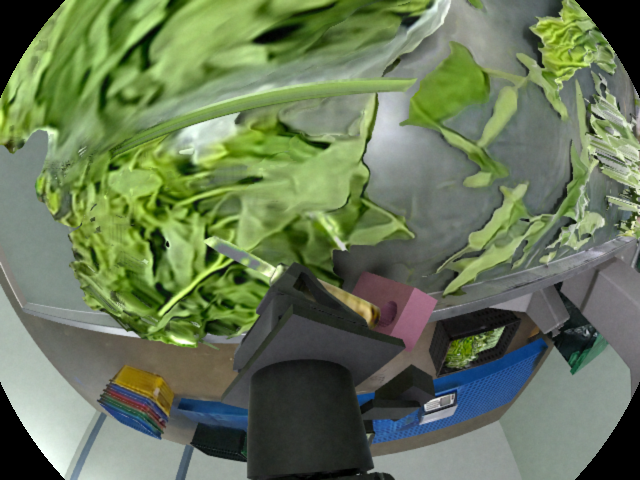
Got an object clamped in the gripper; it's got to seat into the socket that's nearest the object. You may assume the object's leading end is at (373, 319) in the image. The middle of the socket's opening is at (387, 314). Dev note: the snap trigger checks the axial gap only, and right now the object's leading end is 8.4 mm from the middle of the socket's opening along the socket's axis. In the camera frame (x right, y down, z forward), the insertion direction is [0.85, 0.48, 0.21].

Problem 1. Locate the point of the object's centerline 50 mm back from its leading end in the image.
(328, 299)
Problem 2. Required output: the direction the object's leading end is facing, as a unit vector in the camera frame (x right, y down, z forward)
[0.87, 0.46, 0.19]
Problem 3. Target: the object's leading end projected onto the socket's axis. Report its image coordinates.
(380, 310)
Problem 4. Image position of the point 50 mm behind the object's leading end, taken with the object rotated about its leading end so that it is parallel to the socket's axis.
(329, 299)
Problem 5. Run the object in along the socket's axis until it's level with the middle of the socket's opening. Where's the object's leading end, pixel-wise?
(380, 322)
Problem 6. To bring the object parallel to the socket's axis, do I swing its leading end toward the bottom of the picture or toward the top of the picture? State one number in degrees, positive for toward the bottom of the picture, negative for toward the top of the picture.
1
